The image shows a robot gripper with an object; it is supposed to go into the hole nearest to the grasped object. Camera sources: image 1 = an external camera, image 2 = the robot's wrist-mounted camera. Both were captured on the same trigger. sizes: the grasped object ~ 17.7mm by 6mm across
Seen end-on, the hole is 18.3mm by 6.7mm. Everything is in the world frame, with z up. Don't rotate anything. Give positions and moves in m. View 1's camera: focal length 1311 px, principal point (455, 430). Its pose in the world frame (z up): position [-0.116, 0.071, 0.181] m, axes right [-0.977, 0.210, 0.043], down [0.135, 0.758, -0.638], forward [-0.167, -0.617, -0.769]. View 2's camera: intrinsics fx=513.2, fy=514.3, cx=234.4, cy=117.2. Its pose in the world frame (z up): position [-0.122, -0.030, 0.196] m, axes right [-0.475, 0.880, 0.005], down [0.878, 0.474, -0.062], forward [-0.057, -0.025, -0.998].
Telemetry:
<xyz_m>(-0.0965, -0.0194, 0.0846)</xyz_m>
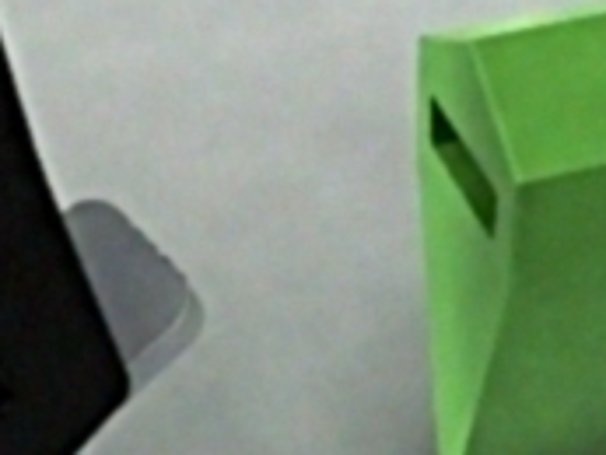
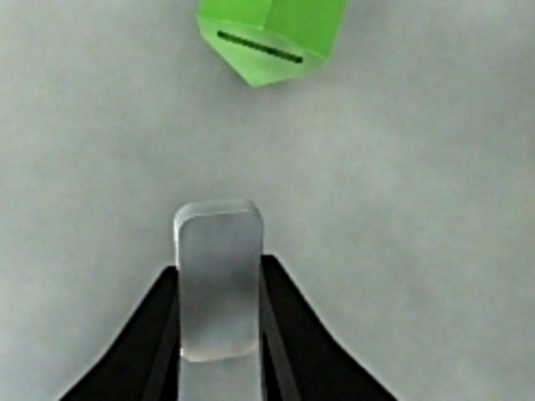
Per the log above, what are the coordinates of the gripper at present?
(-0.0965, -0.0194, 0.0846)
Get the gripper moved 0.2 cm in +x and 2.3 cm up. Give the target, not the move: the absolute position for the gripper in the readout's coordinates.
(-0.0945, -0.0194, 0.1076)
